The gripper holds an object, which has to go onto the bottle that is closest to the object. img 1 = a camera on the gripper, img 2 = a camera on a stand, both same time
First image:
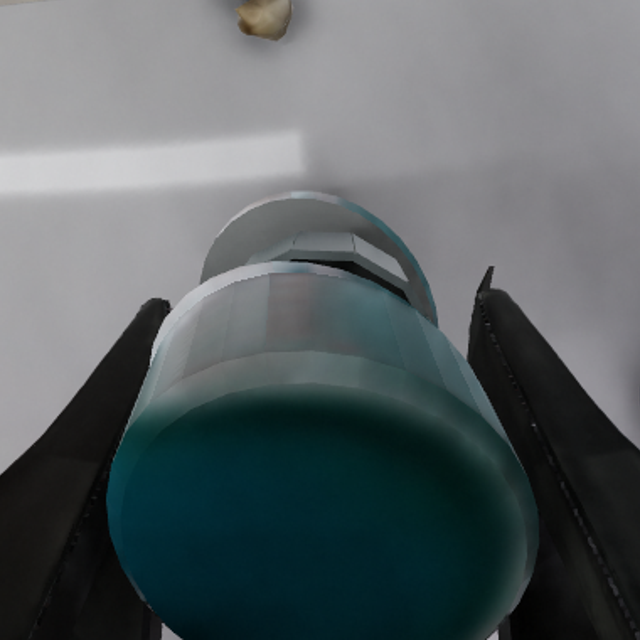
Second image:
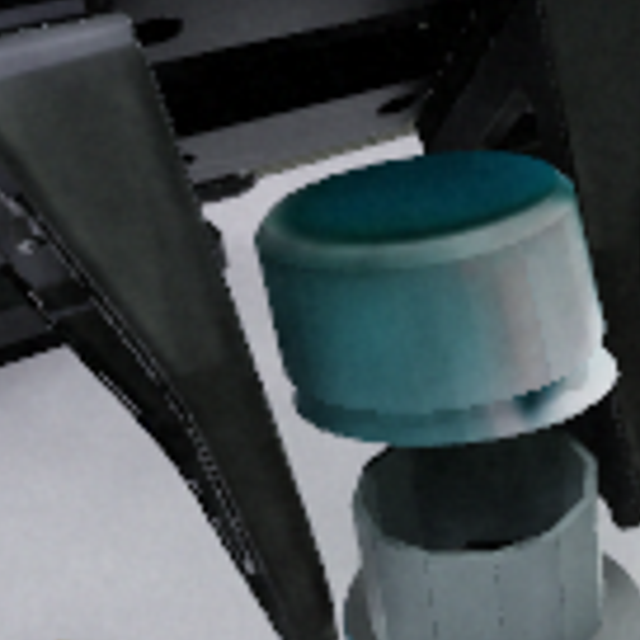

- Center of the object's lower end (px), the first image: (314, 434)
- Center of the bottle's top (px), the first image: (319, 363)
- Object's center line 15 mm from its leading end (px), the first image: (307, 515)
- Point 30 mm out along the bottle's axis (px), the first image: (313, 461)
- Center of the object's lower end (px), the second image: (452, 377)
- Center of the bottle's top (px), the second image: (474, 481)
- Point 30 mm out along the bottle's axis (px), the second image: (450, 267)
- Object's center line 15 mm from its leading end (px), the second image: (433, 262)
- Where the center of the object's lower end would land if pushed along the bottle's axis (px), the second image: (462, 462)
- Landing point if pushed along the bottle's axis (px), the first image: (316, 397)
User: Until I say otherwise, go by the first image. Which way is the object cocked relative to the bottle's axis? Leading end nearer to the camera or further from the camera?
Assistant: Nearer
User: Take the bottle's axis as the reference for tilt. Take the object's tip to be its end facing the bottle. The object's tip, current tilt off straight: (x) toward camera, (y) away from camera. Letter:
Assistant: x
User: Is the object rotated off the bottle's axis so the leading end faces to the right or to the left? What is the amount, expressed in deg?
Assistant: 0.3 degrees right
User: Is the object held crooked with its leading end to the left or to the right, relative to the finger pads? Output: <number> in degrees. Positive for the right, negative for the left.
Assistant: +1.6
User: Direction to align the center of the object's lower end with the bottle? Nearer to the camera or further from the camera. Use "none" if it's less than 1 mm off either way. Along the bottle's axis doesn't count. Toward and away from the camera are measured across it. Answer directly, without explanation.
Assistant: Nearer
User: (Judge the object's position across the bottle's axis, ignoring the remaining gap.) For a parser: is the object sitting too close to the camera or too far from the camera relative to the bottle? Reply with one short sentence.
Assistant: It is too far from the camera.
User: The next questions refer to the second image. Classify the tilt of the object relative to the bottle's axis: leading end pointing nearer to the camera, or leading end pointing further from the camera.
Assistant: Nearer
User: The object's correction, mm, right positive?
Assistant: 1.3 mm
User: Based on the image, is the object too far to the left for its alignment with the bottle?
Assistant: Yes
